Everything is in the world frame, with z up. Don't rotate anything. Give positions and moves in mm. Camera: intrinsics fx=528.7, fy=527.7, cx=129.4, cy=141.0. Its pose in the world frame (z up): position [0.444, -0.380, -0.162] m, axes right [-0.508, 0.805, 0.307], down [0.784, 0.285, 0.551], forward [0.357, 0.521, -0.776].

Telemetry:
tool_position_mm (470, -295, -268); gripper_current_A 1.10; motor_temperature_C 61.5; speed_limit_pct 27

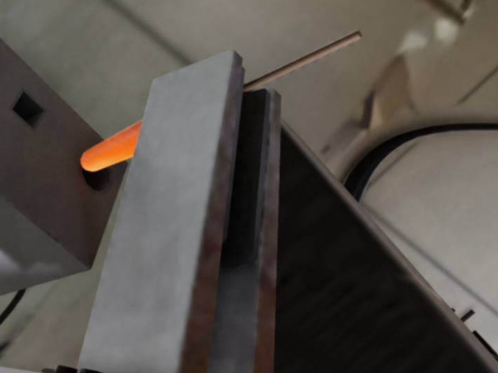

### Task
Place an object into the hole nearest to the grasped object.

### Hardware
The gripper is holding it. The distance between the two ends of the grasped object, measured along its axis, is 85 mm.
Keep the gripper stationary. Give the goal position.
(470, -295, -268)

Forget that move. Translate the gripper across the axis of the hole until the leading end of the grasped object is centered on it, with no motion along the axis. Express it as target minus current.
(1, 6, 0)

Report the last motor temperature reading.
61.5 C
